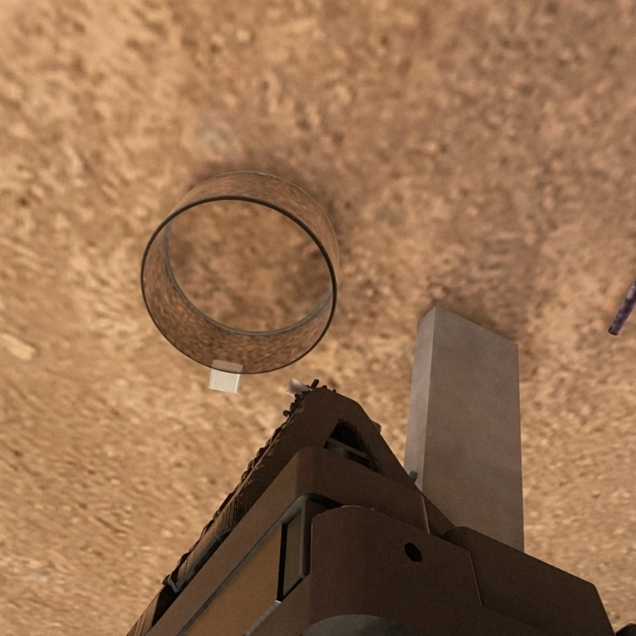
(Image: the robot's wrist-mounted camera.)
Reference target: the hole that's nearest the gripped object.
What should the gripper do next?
Swing the gripped object's tail end 4.9° toward the bottom of the picture, pivoting on its leading end. Shift the gripped object 0.008 m toward the bottom of the picture and 0.001 m nearer to the camera. Then guide it straight in.
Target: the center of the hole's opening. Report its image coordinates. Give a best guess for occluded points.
(412, 477)
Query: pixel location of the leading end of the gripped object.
(377, 431)
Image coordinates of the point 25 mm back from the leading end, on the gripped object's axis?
(303, 392)
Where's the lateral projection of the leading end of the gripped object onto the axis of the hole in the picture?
(369, 460)
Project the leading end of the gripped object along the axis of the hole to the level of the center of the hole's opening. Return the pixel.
(420, 449)
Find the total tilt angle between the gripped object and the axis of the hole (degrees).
5.0°
